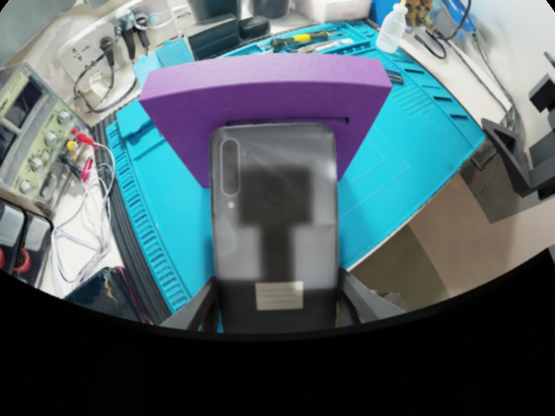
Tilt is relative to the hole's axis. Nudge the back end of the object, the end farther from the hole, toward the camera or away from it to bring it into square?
Toward the camera
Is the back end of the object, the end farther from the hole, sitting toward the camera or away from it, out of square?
Away from it
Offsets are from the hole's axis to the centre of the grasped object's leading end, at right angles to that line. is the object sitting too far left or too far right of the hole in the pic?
too far left
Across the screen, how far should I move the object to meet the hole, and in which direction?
10.4 mm to the right
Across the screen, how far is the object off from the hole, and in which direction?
10.4 mm to the left
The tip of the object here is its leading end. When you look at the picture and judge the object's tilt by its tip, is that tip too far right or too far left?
The tip is too far right.
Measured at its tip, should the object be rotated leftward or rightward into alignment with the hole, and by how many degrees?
Leftward, 1.8°
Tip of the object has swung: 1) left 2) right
2
